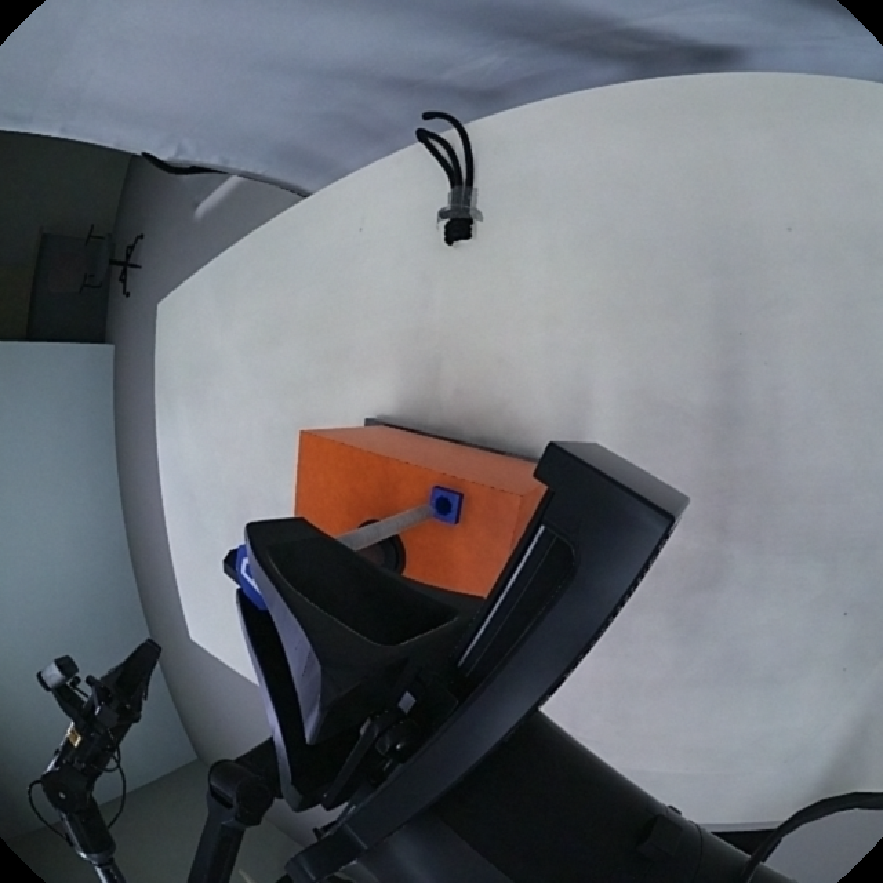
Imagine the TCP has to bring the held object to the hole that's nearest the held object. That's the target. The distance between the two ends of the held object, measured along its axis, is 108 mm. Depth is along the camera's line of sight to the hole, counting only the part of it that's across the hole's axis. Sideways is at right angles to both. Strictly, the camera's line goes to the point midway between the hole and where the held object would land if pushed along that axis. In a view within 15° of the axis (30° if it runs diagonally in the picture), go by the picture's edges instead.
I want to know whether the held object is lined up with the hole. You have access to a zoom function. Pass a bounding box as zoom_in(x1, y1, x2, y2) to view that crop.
zoom_in(340, 420, 480, 560)
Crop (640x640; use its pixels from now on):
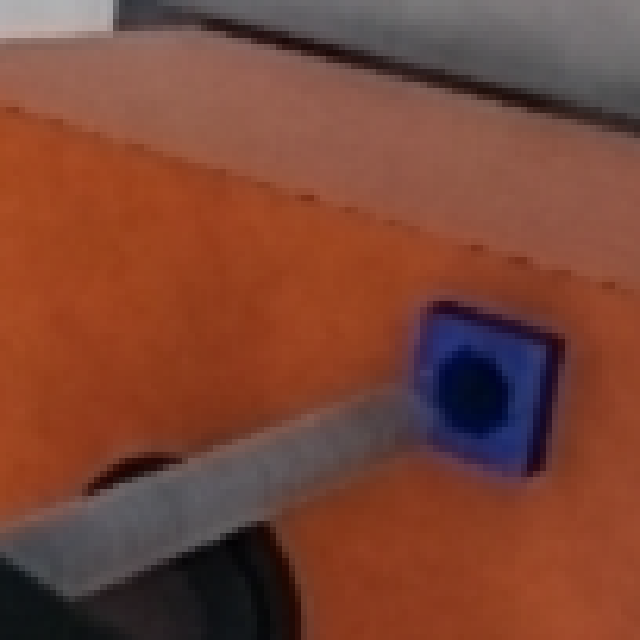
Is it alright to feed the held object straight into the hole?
No. Move the held object 1.9 mm closer to the camera. Then push it straight in.
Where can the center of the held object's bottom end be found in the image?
(412, 414)
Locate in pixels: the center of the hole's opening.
(472, 393)
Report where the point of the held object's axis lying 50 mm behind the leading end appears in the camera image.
(133, 526)
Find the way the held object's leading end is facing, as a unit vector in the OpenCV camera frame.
[0.49, -0.07, 0.87]
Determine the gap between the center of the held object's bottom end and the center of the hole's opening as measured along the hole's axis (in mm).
10.5 mm
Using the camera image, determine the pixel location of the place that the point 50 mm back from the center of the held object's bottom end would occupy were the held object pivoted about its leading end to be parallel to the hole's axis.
(125, 526)
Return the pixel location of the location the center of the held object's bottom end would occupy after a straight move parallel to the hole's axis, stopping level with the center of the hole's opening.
(459, 396)
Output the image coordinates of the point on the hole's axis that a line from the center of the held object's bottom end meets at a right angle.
(426, 411)
